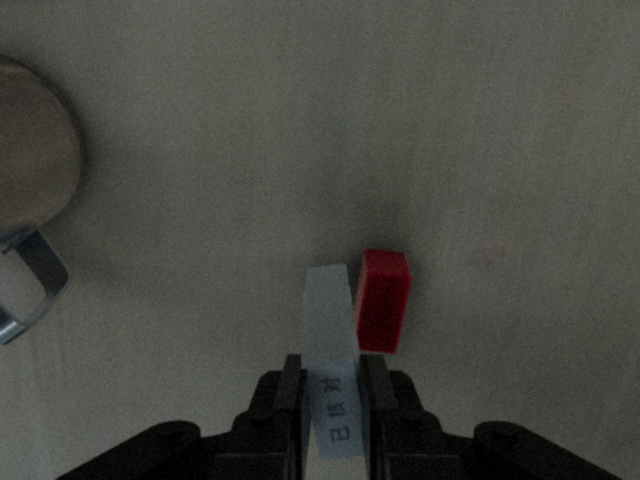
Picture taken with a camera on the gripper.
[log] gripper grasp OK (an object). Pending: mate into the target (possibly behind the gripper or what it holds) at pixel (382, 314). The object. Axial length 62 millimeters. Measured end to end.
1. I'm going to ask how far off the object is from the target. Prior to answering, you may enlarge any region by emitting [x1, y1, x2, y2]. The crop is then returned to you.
[200, 150, 490, 440]
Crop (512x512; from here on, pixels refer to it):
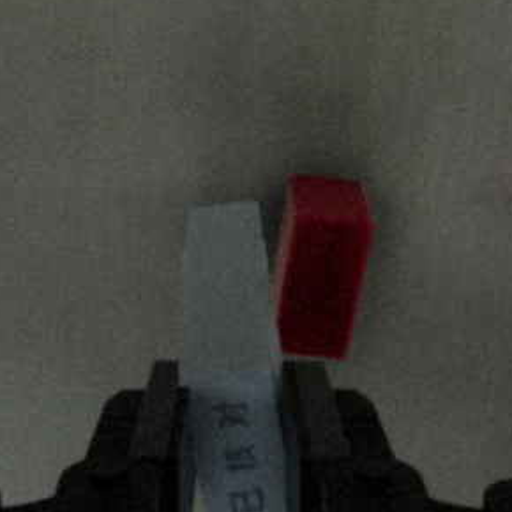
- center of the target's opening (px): (321, 290)
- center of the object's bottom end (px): (234, 274)
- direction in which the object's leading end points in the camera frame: [0.01, -0.37, 0.93]

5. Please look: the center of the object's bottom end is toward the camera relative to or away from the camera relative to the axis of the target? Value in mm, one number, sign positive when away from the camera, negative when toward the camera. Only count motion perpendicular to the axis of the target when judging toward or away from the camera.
-7.6

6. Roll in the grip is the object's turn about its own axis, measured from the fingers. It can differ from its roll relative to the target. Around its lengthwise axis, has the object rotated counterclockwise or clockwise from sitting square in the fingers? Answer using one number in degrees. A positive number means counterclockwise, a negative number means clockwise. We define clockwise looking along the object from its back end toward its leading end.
8
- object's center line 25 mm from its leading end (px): (236, 336)

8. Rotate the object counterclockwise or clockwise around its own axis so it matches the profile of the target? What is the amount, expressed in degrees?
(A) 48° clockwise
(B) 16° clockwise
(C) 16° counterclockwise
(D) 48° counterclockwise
B

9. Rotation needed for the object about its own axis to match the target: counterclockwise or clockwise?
clockwise
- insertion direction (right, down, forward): [0.02, -0.40, 0.91]

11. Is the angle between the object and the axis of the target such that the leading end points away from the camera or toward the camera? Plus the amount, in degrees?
away, 2°
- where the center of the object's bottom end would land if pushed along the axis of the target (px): (234, 267)

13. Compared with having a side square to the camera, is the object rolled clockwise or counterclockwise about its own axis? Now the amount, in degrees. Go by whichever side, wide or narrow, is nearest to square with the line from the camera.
counterclockwise, 7°
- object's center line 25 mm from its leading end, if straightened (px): (234, 340)
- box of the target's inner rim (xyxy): [275, 217, 370, 357]
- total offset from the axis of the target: 20.5 mm
